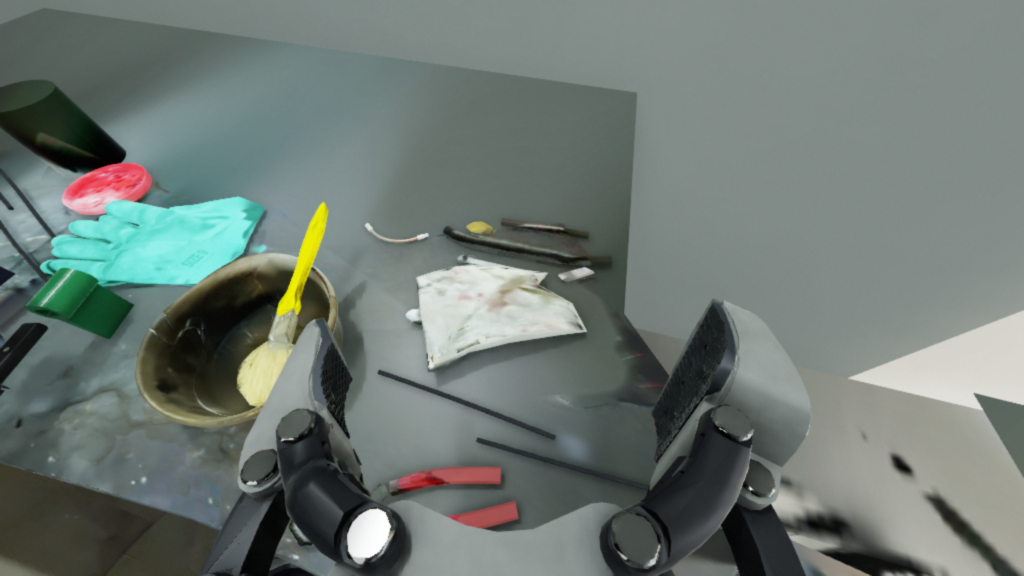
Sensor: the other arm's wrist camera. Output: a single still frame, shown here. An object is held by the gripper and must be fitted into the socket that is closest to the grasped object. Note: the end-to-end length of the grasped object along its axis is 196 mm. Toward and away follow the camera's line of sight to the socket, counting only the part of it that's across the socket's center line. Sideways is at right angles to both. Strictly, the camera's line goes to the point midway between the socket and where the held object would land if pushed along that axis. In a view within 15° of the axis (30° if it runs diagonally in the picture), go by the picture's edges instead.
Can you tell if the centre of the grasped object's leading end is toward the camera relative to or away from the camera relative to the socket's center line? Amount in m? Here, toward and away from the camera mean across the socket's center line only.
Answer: Unclear from this view: probably between 0.0050 m toward and 0.0090 m away. A closer look or another angle would help.
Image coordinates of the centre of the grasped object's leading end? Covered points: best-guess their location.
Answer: (37, 324)
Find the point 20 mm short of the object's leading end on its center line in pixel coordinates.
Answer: (21, 342)
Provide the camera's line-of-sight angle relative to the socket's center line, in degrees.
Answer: 74
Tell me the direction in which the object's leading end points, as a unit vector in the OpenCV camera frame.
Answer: [0.00, -0.83, 0.56]
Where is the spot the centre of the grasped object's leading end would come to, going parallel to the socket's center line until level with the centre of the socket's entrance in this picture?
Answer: (47, 313)
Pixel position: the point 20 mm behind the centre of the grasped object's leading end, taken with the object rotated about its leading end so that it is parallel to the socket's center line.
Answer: (21, 342)
